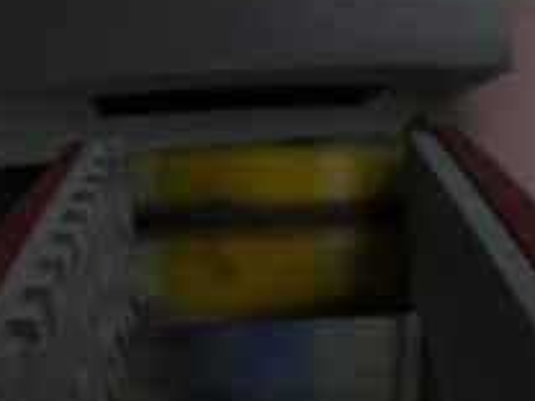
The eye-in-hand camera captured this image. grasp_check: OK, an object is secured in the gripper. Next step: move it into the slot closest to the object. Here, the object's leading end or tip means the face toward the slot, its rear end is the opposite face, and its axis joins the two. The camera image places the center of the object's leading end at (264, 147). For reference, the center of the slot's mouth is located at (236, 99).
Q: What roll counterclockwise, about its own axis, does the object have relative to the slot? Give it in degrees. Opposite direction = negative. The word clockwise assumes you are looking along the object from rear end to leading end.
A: 9
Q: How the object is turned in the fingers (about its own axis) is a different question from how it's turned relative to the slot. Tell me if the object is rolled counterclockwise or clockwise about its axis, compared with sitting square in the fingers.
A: Counterclockwise
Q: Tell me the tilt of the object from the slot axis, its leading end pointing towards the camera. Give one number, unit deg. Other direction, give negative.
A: -4
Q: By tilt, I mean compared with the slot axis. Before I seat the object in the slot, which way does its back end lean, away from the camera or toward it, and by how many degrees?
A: Toward the camera, by 4 degrees.
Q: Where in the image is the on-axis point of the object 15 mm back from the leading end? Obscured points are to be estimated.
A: (272, 262)
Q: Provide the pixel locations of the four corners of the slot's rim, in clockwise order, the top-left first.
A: (81, 96), (392, 84), (362, 106), (99, 118)
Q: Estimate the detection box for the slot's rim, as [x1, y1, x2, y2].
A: [81, 84, 392, 118]
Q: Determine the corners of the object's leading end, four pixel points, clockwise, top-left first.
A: (124, 151), (402, 130), (389, 147), (144, 165)
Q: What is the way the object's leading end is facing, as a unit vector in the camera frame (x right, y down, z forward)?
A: [-0.07, -1.00, 0.03]
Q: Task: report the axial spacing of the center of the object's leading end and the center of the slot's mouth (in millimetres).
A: 6.8
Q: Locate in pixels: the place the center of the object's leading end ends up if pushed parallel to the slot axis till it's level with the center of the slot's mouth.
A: (261, 97)
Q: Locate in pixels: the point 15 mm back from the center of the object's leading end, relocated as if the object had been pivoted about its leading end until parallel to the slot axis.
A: (271, 262)
